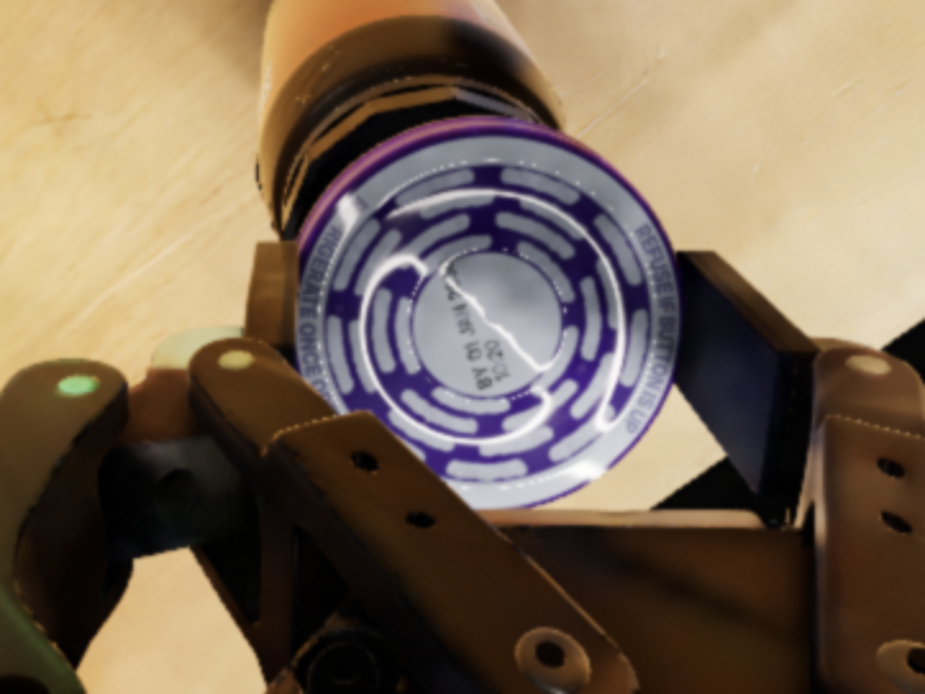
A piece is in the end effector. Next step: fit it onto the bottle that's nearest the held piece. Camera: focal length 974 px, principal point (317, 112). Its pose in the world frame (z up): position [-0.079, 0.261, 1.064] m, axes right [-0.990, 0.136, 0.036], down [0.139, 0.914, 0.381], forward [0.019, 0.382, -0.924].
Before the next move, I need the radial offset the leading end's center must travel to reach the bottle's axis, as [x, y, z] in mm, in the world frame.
[3.4, 1.1, 0.0]

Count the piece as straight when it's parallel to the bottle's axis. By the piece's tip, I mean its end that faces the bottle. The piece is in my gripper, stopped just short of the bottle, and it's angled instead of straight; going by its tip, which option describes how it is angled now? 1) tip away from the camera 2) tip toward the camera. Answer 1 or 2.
1

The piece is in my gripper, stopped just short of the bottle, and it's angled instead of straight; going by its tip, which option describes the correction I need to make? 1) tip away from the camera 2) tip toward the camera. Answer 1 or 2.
2

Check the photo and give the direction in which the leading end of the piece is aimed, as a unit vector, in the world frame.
[0.02, 0.27, -0.96]

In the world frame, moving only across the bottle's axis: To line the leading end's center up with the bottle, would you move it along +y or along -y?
+y

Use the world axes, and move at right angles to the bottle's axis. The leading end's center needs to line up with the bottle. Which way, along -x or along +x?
+x

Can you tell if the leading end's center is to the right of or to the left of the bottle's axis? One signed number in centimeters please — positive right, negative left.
+0.4

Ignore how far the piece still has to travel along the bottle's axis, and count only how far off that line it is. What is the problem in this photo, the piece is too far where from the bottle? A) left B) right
B

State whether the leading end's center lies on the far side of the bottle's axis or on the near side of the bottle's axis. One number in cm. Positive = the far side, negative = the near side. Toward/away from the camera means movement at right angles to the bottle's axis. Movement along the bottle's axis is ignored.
0.0

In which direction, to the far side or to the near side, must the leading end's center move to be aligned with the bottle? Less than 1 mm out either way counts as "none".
none

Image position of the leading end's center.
(477, 309)

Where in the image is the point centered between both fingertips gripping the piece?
(472, 282)

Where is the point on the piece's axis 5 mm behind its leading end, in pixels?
(483, 318)

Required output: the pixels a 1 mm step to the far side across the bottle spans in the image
4.4

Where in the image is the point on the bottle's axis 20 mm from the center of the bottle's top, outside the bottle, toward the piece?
(452, 296)

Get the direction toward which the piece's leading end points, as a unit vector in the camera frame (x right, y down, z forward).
[-0.02, -0.12, 0.99]

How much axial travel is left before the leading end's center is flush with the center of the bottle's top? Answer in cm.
2.6 cm

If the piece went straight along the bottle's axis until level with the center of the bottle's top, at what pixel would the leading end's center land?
(452, 232)

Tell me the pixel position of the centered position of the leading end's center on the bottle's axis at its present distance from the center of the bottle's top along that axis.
(458, 317)
